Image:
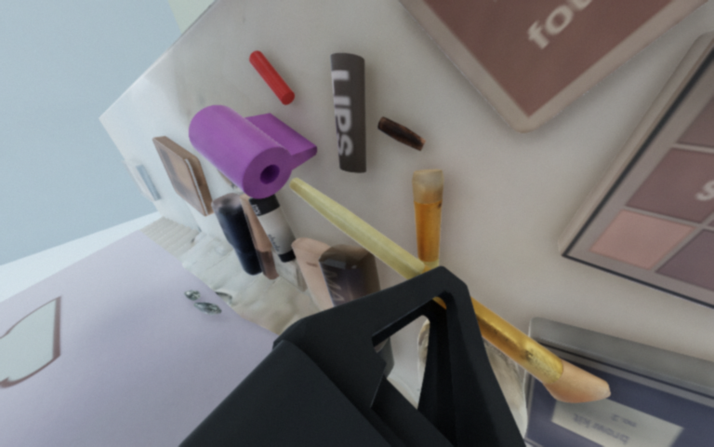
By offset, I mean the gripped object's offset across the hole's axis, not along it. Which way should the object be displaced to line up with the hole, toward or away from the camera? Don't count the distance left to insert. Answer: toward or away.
toward

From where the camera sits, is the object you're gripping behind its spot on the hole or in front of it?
Behind

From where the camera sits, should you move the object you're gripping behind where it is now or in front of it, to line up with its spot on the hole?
In front

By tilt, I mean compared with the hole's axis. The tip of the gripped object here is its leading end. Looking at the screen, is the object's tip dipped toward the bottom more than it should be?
Yes

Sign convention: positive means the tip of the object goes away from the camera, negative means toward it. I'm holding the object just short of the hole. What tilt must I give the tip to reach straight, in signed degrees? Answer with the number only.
2.2

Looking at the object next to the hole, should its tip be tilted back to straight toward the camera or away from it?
Its tip should be tilted back away from the camera.

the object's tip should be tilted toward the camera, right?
no

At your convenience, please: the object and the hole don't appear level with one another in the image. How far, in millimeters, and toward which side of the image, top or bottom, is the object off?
Toward the top, 4.4 mm
